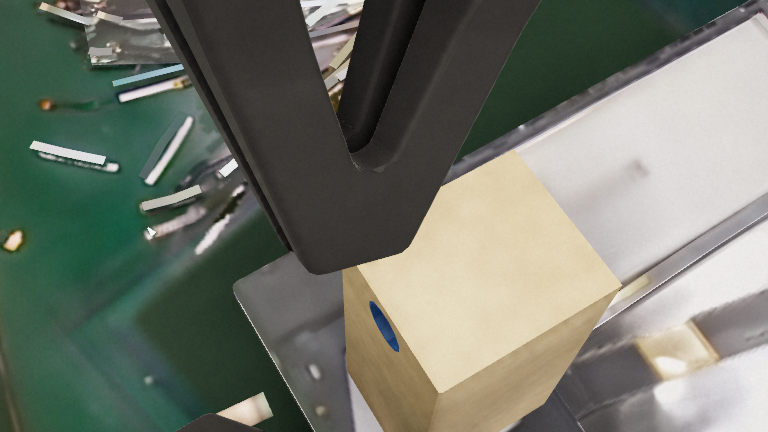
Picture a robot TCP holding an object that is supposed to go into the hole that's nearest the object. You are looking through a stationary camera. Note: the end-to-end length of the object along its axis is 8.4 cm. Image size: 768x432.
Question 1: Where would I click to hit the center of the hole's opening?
x=384, y=326
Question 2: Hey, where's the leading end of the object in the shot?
x=268, y=403
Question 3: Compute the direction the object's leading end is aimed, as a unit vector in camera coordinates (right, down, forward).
[0.90, -0.39, 0.18]
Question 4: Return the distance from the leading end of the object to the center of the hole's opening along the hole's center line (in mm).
25.9 mm
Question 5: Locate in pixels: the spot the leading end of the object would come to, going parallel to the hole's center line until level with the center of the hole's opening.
x=387, y=336
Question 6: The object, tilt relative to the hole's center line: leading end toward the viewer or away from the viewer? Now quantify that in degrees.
Toward, 4°
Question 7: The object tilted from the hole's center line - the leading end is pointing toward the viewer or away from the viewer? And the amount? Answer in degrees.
Toward, 4°
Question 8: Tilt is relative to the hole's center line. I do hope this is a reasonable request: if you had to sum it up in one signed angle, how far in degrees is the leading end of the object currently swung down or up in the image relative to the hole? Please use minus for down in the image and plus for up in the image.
-4°
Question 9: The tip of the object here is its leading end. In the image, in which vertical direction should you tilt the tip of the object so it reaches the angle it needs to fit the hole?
Up
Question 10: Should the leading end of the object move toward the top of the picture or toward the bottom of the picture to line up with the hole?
Up
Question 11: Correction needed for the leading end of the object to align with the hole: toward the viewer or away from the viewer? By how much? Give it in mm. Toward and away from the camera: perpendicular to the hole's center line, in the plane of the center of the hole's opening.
Toward, 1.6 mm
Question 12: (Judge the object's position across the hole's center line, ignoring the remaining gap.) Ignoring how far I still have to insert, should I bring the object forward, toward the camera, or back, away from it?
I should bring it forward.
